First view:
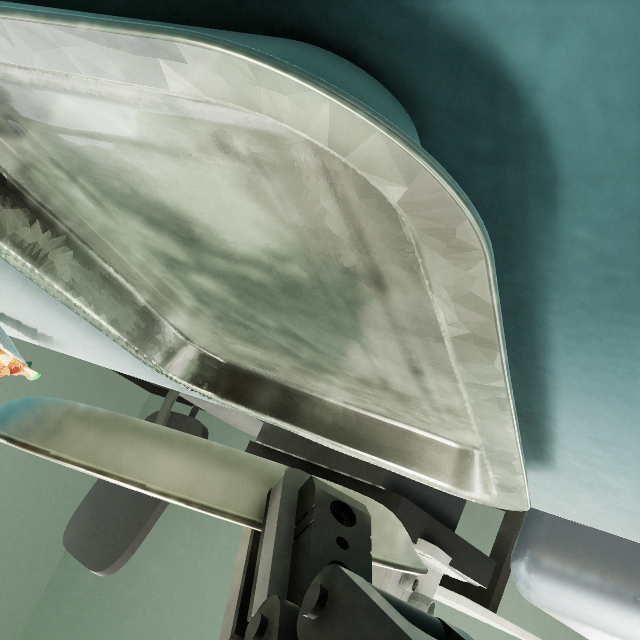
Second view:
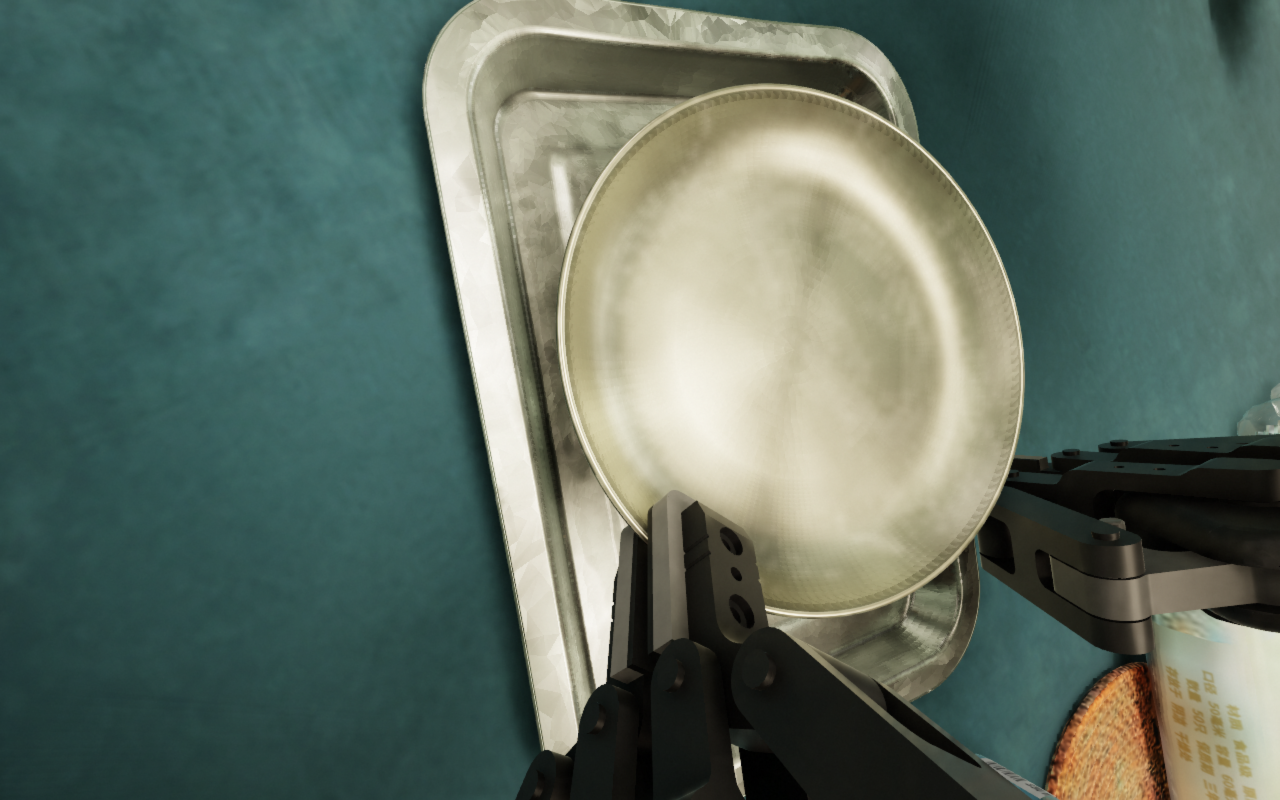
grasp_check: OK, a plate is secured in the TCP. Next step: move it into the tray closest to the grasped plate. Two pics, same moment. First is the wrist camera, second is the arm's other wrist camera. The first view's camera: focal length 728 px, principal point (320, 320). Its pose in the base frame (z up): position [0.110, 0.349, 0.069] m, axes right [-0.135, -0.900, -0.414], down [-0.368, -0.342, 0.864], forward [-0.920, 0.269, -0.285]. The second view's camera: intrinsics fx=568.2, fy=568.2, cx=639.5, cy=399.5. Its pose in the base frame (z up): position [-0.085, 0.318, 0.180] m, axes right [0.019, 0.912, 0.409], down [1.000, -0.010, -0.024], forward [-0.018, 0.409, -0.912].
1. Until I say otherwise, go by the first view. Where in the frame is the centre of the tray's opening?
(221, 332)

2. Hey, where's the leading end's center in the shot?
(217, 447)

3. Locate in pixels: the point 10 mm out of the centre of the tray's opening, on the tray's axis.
(206, 361)

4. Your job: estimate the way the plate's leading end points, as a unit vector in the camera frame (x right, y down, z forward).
[0.29, -0.93, 0.24]

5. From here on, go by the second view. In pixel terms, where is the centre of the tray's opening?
(760, 394)

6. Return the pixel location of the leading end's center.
(792, 350)

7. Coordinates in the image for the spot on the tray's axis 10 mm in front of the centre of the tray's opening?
(779, 393)

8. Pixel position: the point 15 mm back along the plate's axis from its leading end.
(824, 339)

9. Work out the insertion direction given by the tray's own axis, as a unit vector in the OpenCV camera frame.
[-0.41, 0.02, 0.91]

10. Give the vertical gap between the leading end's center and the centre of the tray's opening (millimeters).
30.6 mm

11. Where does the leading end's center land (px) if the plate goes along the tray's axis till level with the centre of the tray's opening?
(731, 360)

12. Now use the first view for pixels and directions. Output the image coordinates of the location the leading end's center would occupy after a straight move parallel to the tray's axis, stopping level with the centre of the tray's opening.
(262, 358)

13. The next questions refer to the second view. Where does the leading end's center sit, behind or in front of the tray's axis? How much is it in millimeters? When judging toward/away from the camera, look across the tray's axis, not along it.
in front, 10.3 mm

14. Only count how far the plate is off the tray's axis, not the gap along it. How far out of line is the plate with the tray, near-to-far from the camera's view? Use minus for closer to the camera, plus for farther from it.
-10.3 mm

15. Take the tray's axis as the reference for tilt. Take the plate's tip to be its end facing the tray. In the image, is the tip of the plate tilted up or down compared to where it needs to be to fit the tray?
down

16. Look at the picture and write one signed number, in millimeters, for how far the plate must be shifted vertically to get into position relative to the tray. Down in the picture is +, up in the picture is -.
+12.4 mm

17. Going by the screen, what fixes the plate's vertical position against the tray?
Bring it lower

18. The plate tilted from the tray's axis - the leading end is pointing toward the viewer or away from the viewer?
away

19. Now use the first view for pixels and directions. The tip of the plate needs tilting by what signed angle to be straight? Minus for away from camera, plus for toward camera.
-2°

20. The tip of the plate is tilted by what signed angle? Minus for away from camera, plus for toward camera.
+2°

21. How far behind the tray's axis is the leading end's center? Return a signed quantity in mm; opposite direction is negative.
6.5

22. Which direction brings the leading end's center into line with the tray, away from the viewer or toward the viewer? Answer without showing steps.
toward
